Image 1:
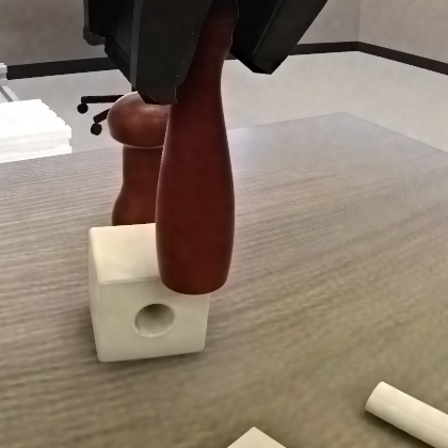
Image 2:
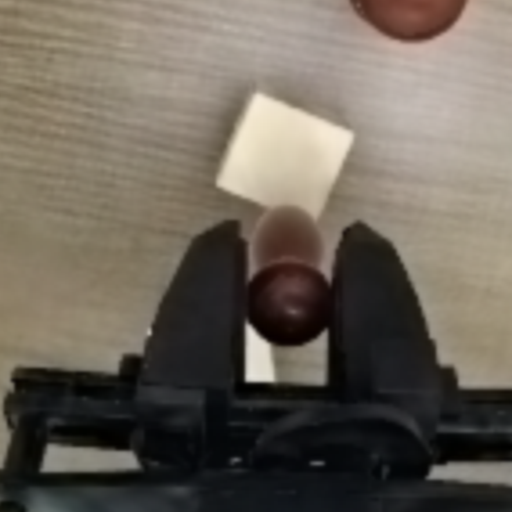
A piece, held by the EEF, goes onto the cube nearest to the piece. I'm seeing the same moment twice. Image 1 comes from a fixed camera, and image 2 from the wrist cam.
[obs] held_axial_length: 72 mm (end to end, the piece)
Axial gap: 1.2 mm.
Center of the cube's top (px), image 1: [146, 247]
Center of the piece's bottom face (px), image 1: [193, 277]
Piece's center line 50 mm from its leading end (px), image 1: [196, 76]
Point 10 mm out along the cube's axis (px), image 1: [147, 215]
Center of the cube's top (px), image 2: [285, 160]
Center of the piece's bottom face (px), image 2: [287, 233]
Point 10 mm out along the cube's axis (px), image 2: [285, 167]
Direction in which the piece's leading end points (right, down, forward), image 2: [-0.06, -0.15, 0.99]
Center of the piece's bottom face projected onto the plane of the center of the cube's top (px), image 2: [287, 232]
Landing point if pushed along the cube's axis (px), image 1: [193, 281]
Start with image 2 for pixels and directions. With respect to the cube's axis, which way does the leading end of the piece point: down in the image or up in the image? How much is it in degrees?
Down, 2.8°
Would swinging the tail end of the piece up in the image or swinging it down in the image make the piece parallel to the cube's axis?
Down
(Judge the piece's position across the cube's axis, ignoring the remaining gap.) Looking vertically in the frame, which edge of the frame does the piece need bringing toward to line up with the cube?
The top edge
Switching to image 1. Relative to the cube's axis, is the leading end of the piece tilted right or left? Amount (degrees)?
Right, 2.1°
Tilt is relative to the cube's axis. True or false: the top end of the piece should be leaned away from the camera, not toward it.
False
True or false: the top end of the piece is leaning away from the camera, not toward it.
True
